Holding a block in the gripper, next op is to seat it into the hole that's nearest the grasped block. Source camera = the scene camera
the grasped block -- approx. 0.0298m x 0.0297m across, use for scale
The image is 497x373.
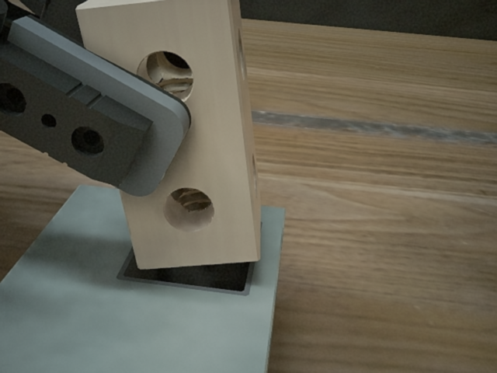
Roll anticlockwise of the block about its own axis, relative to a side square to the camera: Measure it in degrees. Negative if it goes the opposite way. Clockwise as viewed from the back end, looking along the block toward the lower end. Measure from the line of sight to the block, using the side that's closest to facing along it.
-10.6
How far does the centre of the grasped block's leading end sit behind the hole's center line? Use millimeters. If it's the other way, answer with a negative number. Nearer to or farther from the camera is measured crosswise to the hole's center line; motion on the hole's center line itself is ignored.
-1
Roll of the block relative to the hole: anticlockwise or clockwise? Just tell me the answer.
Anticlockwise
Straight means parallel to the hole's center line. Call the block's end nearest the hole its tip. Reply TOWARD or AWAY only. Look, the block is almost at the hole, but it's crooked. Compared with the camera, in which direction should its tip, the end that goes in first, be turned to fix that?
AWAY
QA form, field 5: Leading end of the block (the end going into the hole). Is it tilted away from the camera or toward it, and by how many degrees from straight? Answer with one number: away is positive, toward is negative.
-3.5°
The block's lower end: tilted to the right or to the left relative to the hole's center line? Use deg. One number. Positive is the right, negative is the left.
9.1
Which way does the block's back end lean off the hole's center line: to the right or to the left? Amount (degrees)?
Left, 9.1 degrees
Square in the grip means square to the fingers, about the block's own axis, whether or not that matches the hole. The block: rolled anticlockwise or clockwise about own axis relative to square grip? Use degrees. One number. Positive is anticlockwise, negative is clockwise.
7.5
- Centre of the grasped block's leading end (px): (204, 233)
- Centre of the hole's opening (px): (195, 247)
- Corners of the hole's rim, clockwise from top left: (155, 211), (257, 223), (243, 292), (122, 276)
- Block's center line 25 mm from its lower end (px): (190, 146)
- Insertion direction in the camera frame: [-0.06, 0.86, 0.50]
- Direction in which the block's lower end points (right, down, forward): [0.10, 0.89, 0.45]
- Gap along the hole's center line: 5 mm
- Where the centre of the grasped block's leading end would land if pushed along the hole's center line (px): (204, 249)
